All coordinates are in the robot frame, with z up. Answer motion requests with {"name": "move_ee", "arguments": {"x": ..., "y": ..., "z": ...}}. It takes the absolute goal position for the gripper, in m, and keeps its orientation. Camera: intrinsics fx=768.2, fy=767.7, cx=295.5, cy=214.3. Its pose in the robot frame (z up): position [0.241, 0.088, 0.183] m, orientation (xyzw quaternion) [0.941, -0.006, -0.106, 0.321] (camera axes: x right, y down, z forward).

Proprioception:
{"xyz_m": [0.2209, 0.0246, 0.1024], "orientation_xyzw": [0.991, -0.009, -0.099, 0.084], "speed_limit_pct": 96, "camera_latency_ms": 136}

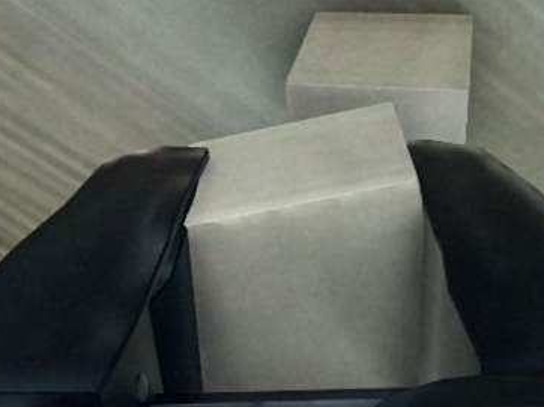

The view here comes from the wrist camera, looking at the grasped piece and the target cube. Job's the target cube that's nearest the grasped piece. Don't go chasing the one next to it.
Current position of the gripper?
[0.2209, 0.0246, 0.1024]
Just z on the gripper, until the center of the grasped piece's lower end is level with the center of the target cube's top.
{"name": "move_ee", "arguments": {"x": 0.2209, "y": 0.0246, "z": 0.0826}}
